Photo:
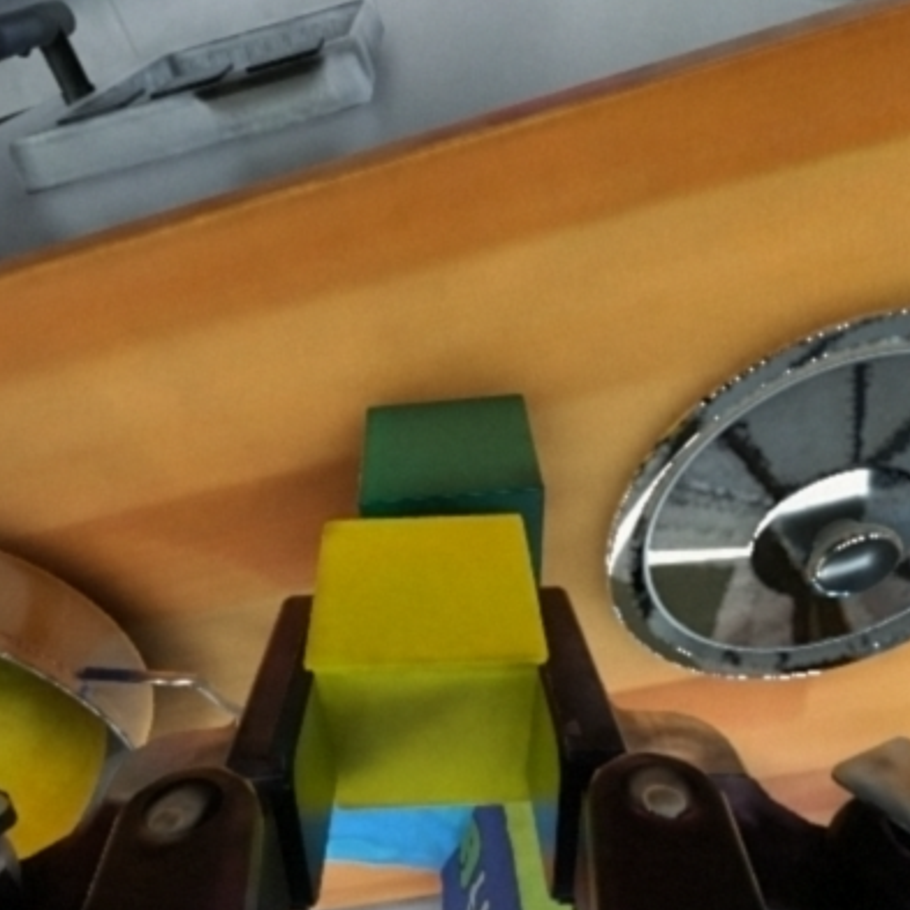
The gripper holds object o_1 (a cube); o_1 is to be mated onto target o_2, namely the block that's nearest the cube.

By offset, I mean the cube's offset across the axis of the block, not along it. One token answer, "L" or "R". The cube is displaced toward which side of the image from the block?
L
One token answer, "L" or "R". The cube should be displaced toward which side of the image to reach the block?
R
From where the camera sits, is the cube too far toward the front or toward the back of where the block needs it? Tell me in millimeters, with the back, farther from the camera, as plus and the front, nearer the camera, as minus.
-1 mm
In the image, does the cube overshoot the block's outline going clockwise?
Yes.
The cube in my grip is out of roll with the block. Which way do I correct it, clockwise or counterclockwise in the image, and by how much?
Counterclockwise, by 3°.
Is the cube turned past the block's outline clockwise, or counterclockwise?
clockwise
